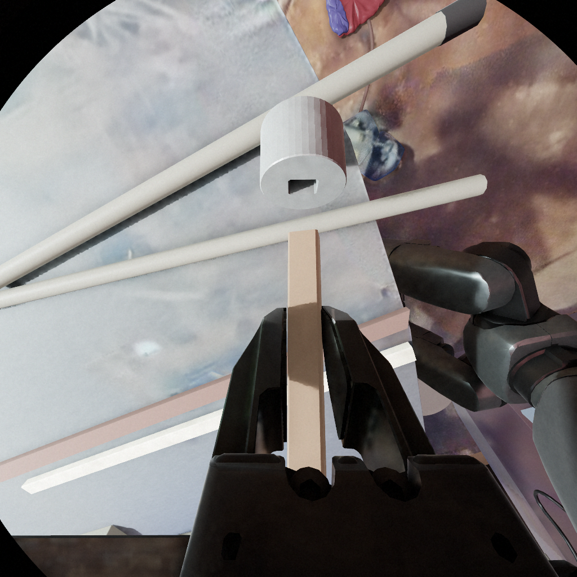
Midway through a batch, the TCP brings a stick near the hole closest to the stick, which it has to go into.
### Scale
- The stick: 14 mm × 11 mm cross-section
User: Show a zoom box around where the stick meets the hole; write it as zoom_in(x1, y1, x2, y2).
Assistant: zoom_in(180, 70, 430, 320)
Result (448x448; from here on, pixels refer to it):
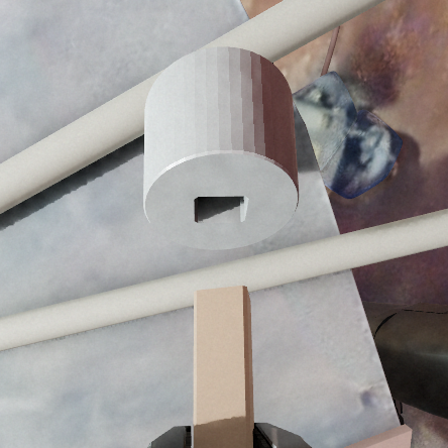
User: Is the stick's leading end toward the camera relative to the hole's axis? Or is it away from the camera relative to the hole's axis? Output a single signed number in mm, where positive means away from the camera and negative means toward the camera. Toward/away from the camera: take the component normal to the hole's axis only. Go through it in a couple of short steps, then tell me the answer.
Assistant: Leading end at (222, 296), hole at (220, 210)
Gap along the axis ≈ 28.8 mm
Pushed straight in, it lands at (220, 201)
Its miss has a component of 8.9 px toward the camera
Scale that way ≈ 2.19 px/mm
Offset = 8.9 / 2.19 = 4.1 mm
Final answer: -4.1
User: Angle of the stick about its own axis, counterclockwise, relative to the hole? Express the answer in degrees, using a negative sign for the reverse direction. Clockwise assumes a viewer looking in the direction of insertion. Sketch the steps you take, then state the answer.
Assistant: Across its leading end, its midline runs from (197, 299) to (248, 294)
Matched to the hole, that would run from (197, 296) to (248, 296)
So it's rolled about 13° counterclockwise
Final answer: 13
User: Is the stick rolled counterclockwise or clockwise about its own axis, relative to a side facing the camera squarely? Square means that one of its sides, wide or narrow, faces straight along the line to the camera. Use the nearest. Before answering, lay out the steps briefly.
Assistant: Across its leading end, its midline runs from (197, 299) to (248, 294)
Square to the camera, that would run from (197, 297) to (249, 296)
So it's rolled about 10° counterclockwise
Final answer: counterclockwise
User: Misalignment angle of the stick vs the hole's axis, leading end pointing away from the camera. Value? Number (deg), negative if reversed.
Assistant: 1
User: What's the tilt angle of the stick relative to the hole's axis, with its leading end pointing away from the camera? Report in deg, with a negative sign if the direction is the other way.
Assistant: 1
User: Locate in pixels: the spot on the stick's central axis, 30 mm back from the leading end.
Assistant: (224, 406)
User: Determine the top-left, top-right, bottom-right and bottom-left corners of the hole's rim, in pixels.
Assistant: (194, 196), (249, 196), (244, 222), (194, 223)
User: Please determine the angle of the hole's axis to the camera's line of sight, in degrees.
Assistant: 55 deg
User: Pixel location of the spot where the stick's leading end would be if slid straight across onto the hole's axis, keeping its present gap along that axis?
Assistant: (222, 302)
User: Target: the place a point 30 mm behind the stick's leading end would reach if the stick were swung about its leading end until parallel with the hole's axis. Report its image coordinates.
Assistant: (225, 406)
